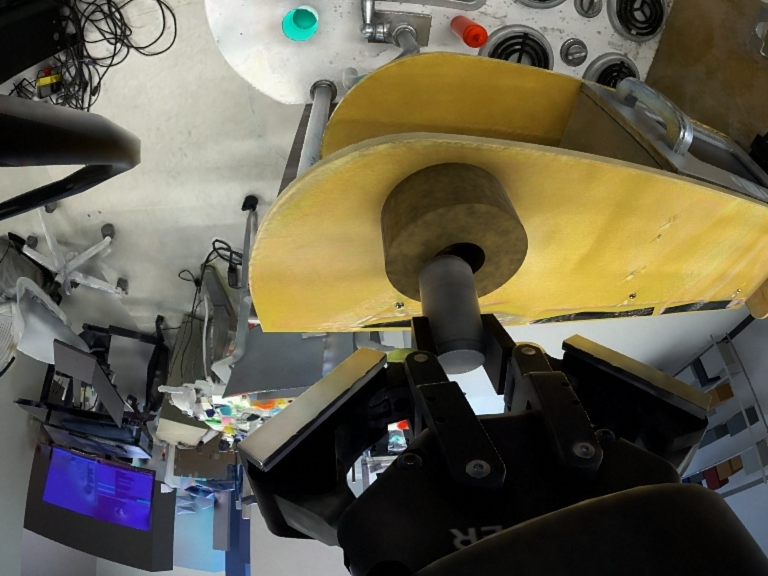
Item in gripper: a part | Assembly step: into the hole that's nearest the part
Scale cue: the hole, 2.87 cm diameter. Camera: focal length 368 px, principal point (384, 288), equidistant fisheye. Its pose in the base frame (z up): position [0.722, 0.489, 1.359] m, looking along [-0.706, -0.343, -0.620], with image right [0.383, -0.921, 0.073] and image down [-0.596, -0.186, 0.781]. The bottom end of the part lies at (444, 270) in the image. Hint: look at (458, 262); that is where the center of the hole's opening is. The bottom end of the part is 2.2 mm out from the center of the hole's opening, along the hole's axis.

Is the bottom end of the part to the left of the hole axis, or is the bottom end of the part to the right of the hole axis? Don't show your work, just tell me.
Left
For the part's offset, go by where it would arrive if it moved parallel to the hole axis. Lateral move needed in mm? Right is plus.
8.3 mm
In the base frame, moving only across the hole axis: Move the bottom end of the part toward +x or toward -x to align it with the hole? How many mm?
6.3 mm +x
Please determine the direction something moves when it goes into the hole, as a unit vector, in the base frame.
[0.00, 0.00, -1.00]
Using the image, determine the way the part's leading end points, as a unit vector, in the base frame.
[0.01, -0.06, -1.00]
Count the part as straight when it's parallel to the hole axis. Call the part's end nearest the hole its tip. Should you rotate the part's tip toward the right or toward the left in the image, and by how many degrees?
Toward the left, 3°
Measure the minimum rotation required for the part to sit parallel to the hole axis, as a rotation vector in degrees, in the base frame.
[3, 0, 0]
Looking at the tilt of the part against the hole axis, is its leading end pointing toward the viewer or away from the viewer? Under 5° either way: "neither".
neither
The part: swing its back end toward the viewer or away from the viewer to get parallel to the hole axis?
Away
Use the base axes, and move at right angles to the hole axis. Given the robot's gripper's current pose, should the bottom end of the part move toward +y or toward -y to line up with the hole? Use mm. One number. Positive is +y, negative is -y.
-5.5
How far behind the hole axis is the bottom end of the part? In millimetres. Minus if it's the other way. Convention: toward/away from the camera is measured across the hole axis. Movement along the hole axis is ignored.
1.2
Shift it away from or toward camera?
Toward
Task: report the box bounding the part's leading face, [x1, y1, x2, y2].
[420, 253, 467, 285]
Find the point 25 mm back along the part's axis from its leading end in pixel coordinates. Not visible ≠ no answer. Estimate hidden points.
(450, 309)
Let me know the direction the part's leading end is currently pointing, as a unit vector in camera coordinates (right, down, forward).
[-0.02, -0.77, 0.64]
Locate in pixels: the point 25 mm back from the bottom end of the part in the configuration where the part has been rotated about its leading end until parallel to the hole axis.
(453, 309)
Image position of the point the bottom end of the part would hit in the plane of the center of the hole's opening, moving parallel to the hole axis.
(443, 267)
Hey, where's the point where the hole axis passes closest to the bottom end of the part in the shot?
(459, 265)
